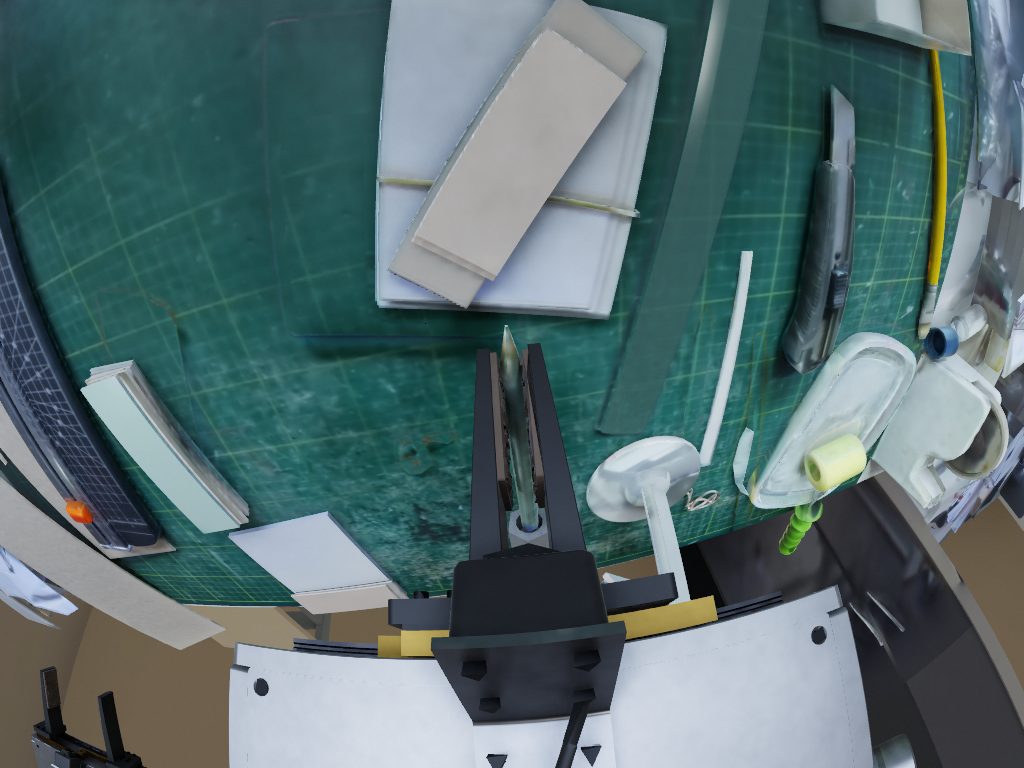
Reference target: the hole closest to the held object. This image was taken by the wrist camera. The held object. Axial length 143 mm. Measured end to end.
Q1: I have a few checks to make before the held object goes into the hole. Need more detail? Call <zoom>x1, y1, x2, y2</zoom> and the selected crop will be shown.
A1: <zoom>470, 460, 570, 560</zoom>
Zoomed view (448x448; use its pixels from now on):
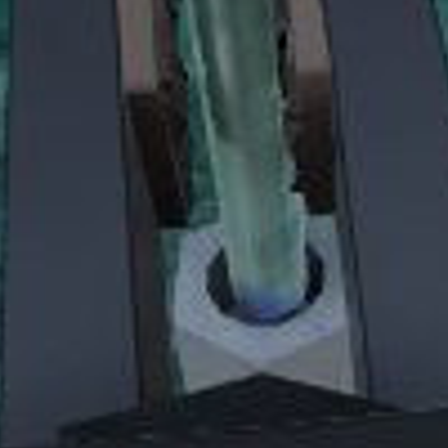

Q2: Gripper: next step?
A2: Tilt the held object's back end 11° farther from the camera, pivoting on its leading end. Move the held object 0.2 cm farther from the camera. Then guide it straight in.
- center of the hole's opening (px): (265, 277)
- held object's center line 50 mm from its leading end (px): (245, 92)
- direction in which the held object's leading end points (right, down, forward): [0.08, 0.67, 0.74]
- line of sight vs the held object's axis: 24°
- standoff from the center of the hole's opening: 0.1 cm
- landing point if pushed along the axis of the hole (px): (270, 292)
